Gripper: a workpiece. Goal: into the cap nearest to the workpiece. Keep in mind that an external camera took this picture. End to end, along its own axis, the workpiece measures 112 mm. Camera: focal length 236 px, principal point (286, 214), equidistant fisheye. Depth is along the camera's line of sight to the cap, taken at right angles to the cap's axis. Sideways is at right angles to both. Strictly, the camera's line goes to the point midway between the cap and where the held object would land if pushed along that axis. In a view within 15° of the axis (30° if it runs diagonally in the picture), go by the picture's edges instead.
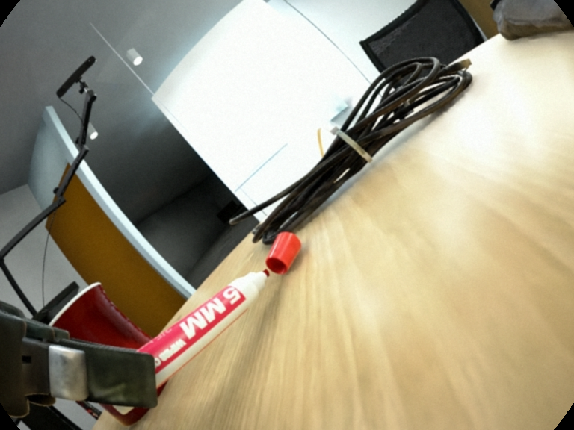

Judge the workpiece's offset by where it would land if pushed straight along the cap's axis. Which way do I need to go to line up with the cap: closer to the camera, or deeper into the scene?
Closer to the camera.
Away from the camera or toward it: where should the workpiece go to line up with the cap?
Toward it
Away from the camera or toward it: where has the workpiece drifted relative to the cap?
Away from it
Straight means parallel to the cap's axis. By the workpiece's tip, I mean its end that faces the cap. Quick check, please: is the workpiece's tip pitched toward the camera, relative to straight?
No
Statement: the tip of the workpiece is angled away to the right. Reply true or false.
true
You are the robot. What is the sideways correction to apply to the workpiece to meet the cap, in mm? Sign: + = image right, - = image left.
+3.0 mm
